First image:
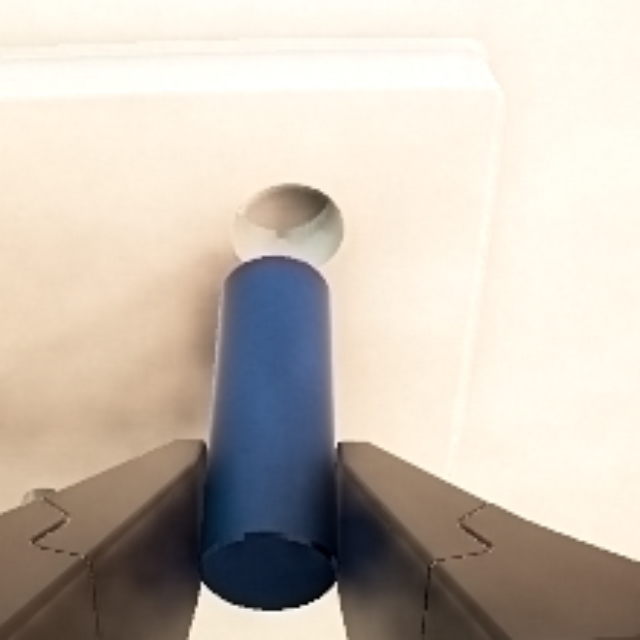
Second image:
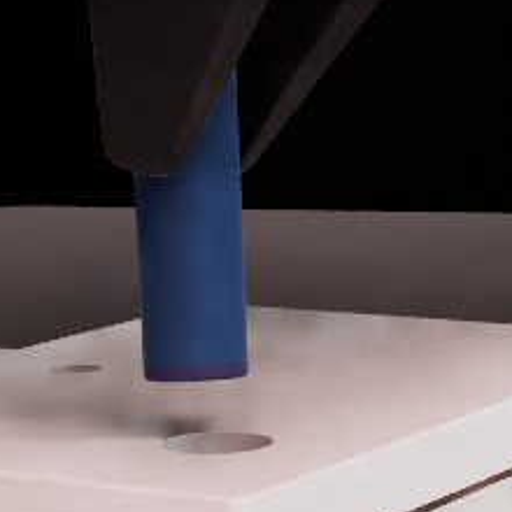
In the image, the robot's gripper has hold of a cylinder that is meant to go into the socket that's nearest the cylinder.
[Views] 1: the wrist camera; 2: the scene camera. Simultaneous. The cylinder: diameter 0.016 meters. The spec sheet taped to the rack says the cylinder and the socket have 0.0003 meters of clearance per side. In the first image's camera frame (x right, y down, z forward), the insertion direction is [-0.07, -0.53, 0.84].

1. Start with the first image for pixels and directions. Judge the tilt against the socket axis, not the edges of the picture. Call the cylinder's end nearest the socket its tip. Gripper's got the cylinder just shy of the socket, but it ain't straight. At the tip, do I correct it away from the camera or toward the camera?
Away
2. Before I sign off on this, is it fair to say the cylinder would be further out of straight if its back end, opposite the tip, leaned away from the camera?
Yes
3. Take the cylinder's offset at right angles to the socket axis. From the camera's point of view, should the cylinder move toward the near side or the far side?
Toward the near side.
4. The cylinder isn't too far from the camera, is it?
Yes, it is.
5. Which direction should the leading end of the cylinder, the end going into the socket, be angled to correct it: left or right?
left
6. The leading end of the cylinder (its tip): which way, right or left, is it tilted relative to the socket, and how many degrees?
Right, 5°
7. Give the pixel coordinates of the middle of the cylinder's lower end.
[275, 296]
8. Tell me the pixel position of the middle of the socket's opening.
[288, 232]
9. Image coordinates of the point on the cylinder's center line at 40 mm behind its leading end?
[270, 514]
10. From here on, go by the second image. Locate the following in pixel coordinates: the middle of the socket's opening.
[217, 442]
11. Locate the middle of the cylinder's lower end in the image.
[196, 378]
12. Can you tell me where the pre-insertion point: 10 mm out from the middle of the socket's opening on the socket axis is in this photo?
[215, 377]
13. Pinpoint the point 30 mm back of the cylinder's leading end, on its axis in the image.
[187, 181]
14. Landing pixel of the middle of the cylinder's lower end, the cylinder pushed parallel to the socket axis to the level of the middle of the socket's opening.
[198, 436]
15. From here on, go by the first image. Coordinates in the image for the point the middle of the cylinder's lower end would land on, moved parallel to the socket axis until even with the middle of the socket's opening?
[271, 261]
